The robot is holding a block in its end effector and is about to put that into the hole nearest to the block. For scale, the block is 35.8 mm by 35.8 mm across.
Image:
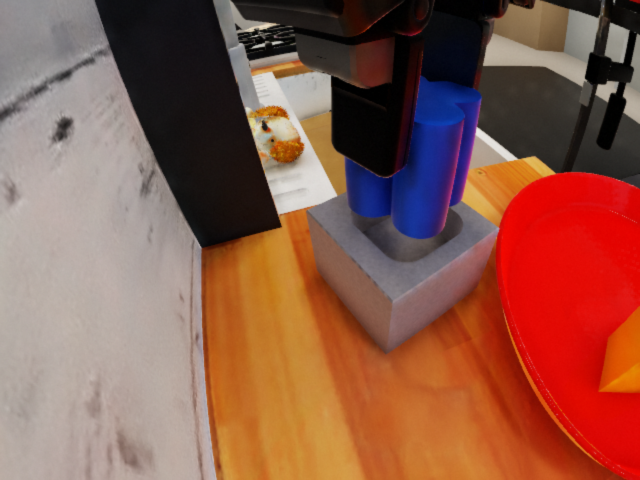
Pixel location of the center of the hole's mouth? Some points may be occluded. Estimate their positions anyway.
(406, 218)
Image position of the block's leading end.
(406, 195)
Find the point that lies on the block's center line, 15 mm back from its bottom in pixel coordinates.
(409, 160)
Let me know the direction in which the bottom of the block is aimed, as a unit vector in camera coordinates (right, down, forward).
[0.10, 0.68, 0.72]
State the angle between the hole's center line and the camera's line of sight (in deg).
48
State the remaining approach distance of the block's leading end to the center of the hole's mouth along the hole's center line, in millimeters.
11 mm
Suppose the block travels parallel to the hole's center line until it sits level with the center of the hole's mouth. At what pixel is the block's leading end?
(404, 219)
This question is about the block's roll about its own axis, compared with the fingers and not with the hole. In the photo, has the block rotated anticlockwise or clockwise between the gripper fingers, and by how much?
It has rotated 8° anticlockwise between the fingers.
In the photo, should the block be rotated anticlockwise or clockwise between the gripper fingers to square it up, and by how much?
It should be rotated 8° clockwise between the fingers.
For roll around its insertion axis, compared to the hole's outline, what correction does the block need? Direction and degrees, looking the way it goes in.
Clockwise 21°
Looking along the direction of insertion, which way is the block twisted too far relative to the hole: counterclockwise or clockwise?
counterclockwise
